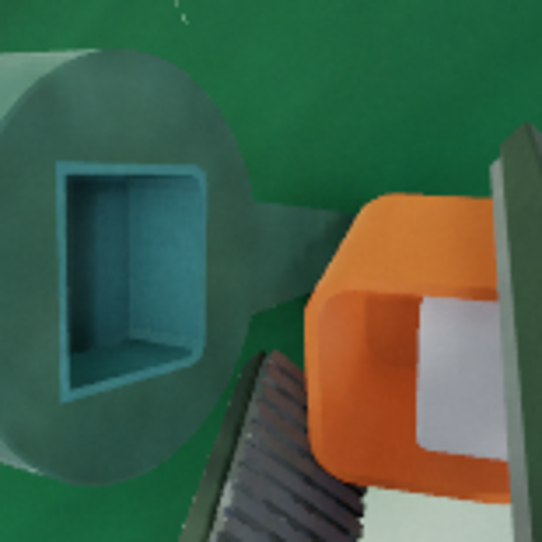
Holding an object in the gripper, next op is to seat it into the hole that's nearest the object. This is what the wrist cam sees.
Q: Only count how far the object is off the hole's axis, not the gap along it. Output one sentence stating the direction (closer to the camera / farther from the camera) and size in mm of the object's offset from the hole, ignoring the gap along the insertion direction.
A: The object is 3.3 mm farther from the camera.
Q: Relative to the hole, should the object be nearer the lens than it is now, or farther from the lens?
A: Nearer
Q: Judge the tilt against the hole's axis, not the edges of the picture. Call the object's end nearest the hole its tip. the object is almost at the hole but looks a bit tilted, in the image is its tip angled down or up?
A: its tip is angled down.
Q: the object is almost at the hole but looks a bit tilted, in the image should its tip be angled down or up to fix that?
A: its tip should be angled up.
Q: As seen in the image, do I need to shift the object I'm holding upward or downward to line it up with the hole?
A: upward
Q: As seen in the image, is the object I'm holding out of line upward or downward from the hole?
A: downward
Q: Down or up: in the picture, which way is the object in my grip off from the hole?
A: down
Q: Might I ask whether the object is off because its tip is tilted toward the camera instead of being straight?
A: Yes
